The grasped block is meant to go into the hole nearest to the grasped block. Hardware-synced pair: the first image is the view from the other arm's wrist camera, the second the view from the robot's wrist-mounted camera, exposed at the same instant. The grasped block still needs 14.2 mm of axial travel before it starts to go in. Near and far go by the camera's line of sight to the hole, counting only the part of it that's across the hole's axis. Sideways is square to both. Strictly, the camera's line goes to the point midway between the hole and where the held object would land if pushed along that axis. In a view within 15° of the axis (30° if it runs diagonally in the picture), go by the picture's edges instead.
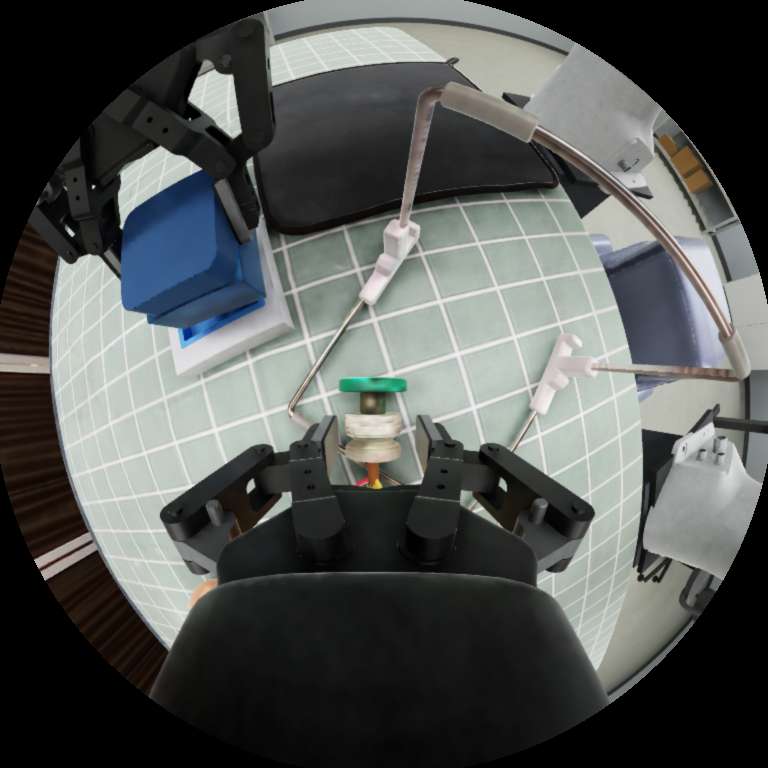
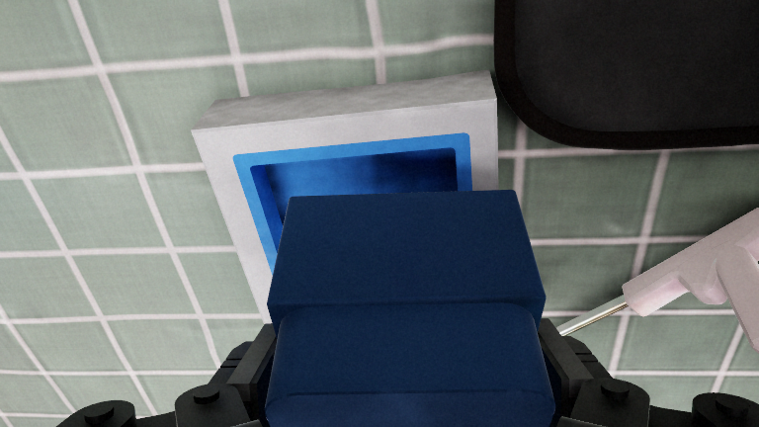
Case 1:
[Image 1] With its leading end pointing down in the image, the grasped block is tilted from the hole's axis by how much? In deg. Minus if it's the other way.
-2
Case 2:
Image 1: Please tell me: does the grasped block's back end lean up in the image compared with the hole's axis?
no
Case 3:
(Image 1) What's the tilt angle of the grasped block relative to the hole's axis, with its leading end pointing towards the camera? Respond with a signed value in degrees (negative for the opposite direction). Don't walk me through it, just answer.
-7
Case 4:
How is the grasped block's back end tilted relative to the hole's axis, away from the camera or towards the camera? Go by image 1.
towards
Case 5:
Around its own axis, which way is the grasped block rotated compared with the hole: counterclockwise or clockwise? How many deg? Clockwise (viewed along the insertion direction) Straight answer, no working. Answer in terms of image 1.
clockwise, 6°
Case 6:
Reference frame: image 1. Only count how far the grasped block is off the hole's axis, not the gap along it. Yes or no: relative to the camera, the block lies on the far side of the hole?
No
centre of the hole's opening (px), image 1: (210, 282)
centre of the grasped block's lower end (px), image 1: (215, 268)
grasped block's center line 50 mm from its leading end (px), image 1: (172, 241)
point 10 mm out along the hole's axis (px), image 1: (203, 277)
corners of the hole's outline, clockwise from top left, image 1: (174, 268), (242, 228), (258, 302), (184, 341)
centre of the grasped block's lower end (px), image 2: (403, 269)
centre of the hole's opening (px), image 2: (365, 239)
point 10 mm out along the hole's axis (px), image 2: (362, 258)
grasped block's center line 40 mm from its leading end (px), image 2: (407, 383)
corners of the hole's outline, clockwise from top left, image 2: (248, 166), (455, 147), (466, 303), (295, 311)
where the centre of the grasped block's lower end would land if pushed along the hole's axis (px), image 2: (404, 241)
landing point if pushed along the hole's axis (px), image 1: (226, 276)
